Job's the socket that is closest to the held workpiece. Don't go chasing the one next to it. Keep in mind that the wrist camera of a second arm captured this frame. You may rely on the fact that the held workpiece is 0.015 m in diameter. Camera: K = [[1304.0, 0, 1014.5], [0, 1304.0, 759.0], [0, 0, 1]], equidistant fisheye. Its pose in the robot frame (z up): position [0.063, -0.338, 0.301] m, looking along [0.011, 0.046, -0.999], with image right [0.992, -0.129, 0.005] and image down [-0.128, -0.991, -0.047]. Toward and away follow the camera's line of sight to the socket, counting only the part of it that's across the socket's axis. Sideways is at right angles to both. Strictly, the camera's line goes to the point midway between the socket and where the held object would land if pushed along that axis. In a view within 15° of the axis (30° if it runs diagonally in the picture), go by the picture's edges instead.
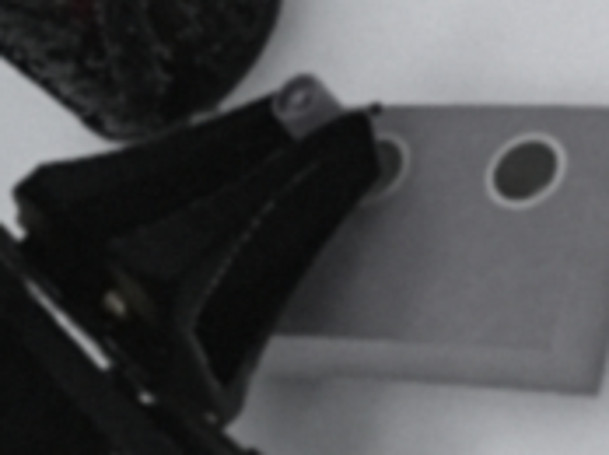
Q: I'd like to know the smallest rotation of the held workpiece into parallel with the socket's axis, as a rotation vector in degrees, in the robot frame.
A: [1, -2, 0]

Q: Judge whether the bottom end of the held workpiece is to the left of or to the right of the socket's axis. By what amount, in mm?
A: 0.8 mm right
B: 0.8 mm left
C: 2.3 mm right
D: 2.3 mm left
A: D

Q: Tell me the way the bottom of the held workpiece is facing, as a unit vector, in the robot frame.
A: [-0.03, -0.01, -1.00]

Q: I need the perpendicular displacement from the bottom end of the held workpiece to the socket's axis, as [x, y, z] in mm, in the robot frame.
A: [1.4, 1.9, 0.0]

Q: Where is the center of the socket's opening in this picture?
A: [373, 168]

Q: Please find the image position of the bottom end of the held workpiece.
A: [359, 167]

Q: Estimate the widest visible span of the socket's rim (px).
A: 67

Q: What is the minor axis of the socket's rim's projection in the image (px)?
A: 48

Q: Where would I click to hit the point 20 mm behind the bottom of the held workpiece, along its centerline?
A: [325, 129]

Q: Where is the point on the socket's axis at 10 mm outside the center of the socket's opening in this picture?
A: [356, 151]

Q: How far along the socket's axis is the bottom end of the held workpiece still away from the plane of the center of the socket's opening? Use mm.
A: 5.0 mm

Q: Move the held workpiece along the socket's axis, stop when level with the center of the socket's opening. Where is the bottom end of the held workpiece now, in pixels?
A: [367, 176]

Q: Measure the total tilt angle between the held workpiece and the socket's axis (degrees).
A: 2
